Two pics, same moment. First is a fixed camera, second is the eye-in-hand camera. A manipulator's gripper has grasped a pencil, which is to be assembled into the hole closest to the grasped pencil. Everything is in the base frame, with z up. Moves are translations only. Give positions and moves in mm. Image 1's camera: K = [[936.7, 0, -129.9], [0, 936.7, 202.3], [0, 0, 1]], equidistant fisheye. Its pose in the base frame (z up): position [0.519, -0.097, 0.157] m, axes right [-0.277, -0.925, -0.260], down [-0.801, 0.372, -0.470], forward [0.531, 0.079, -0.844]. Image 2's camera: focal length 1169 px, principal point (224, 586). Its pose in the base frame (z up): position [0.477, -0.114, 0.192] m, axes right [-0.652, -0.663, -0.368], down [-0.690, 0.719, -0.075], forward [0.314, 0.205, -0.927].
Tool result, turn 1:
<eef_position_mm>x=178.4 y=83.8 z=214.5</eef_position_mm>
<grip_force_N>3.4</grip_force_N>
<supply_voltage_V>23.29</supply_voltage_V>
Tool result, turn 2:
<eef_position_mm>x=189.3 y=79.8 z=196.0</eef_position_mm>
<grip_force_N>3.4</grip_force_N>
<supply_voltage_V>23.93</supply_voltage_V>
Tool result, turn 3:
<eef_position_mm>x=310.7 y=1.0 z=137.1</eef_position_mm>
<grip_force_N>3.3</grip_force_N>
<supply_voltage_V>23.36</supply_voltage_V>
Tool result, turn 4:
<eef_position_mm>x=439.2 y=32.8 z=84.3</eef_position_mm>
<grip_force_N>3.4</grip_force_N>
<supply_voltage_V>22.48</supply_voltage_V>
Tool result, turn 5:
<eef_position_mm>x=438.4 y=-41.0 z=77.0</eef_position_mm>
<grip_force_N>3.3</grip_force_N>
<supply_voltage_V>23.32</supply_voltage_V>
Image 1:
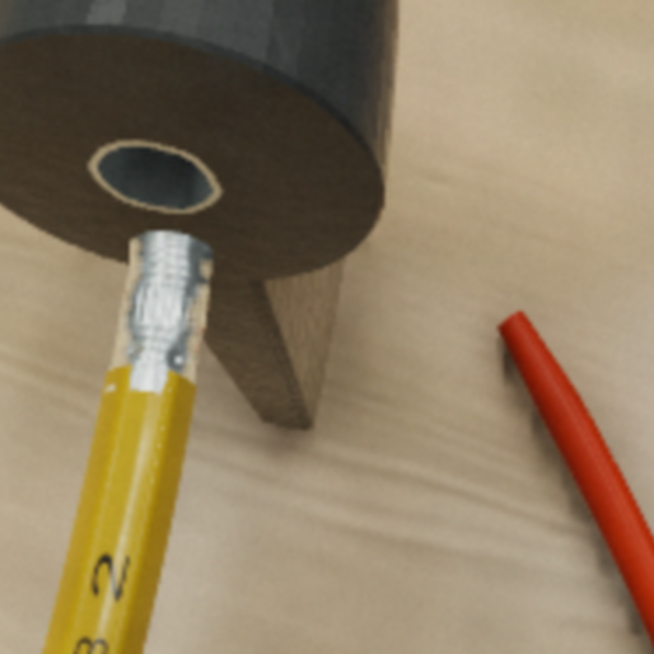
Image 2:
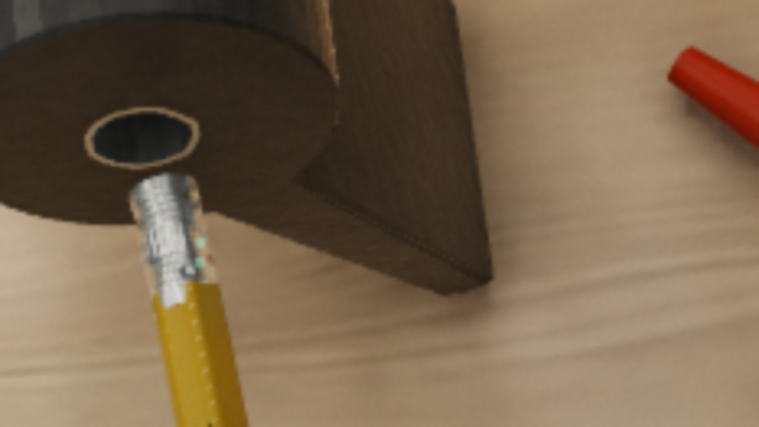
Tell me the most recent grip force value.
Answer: 3.3 N
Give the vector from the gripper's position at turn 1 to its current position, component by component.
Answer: x=260.0 y=-124.8 z=-137.5
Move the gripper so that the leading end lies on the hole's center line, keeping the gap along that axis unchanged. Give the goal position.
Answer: x=440.6 y=-38.1 z=72.5
